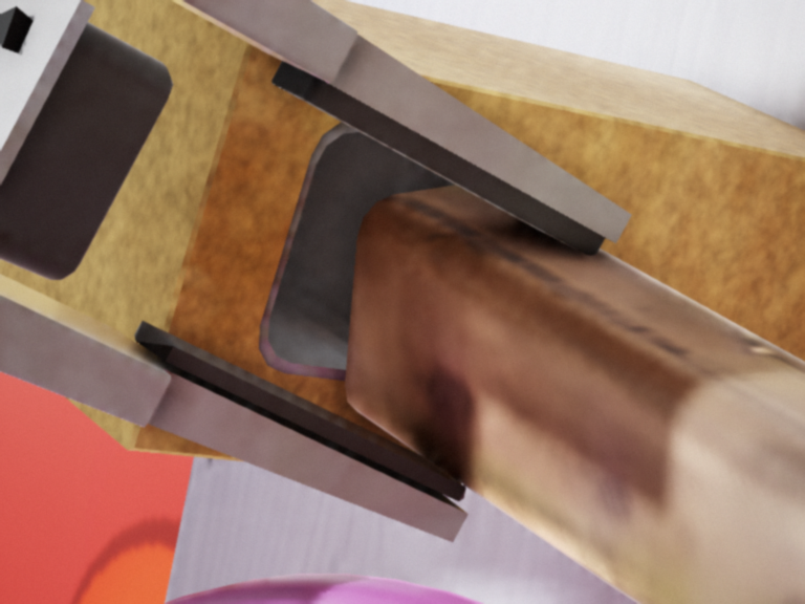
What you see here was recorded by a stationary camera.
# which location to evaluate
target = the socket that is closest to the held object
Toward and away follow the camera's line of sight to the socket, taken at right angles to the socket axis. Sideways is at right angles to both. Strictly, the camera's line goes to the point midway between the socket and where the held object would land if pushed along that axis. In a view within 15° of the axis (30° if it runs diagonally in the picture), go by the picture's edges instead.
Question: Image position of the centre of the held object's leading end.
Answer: (414, 294)

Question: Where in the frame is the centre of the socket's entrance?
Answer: (365, 254)

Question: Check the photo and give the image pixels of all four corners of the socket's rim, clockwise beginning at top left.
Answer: (328, 125), (471, 153), (401, 377), (257, 358)

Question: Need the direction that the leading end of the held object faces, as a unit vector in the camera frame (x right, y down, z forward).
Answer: [-0.58, -0.35, 0.74]

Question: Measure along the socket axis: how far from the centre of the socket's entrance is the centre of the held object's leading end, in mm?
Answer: 1.2 mm

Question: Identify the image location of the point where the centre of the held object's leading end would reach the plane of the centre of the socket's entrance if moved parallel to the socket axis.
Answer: (409, 291)

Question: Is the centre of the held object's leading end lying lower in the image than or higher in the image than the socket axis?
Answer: Lower

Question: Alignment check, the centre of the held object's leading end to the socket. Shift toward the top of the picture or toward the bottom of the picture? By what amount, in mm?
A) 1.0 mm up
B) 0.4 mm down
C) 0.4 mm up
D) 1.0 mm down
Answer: A

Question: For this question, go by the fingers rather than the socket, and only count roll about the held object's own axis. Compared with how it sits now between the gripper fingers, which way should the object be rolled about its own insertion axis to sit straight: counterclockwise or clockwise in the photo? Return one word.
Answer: clockwise

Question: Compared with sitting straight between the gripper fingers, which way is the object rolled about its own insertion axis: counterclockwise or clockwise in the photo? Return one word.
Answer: counterclockwise

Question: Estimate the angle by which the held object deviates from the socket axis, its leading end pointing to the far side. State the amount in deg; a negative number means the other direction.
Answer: -3

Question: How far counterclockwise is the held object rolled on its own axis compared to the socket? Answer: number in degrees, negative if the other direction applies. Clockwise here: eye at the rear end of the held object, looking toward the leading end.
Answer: 15

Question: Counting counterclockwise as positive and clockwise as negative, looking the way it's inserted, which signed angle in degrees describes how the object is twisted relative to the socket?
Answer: 15°

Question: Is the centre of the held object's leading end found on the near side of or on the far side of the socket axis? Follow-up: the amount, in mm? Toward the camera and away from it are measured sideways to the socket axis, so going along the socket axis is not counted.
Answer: Far side, 9.6 mm

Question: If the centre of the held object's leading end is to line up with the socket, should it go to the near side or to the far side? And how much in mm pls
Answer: Near side, 9.6 mm

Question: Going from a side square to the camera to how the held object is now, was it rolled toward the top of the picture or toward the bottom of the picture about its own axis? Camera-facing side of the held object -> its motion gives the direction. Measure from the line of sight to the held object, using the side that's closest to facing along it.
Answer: Down
